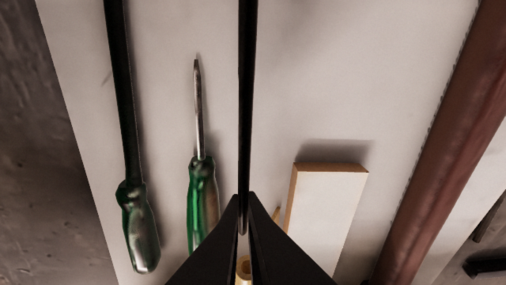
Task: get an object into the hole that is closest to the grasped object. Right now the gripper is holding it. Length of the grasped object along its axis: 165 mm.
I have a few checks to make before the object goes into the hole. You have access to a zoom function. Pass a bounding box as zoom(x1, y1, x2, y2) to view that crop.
zoom(200, 185, 300, 285)
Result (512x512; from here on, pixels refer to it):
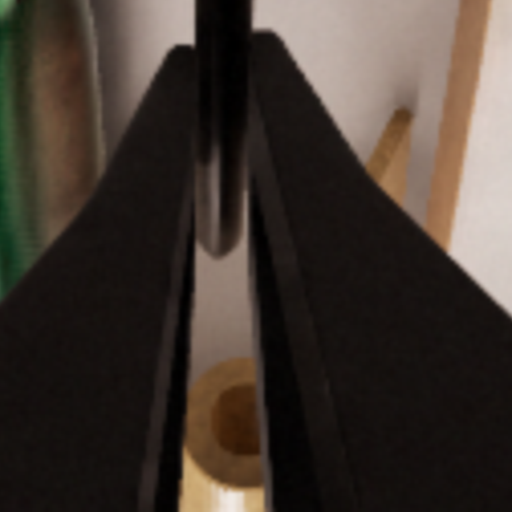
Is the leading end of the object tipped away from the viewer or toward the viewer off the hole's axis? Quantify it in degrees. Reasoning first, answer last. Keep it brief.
If it were straight, the object would be seen about 41° from end-on
It's seen about 35° from end-on
Its tail end leans 41 - 35 = 6° toward the viewer, so its leading end points away from the viewer
So: Away, 6 degrees
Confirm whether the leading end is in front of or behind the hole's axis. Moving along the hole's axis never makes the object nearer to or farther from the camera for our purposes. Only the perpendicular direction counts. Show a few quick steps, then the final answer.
Leading end at (218, 254), hole at (246, 418)
Gap along the axis ≈ 21.9 mm
Pushed straight in, it lands at (216, 369)
Its miss has a component of 48.8 px away from the viewer
Scale that way ≈ 7.18 px/mm
Offset = 48.8 / 7.18 = 6.8 mm
So: Behind
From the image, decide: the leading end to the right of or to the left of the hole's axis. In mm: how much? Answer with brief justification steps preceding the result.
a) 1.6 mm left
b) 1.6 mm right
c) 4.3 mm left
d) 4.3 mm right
Leading end at (218, 254), hole at (246, 418)
Gap along the axis ≈ 21.9 mm
Pushed straight in, it lands at (216, 369)
Its miss has a component of 31.6 px to the left
Scale that way ≈ 7.34 px/mm
Offset = 31.6 / 7.34 = 4.3 mm
So: c
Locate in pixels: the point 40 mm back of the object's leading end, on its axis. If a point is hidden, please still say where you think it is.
(224, 24)
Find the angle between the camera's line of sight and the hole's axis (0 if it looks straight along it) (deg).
34 degrees
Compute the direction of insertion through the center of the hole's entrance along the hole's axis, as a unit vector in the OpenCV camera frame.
[-0.04, 0.92, 0.38]
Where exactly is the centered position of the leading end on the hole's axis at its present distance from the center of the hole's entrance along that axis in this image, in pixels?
(251, 301)
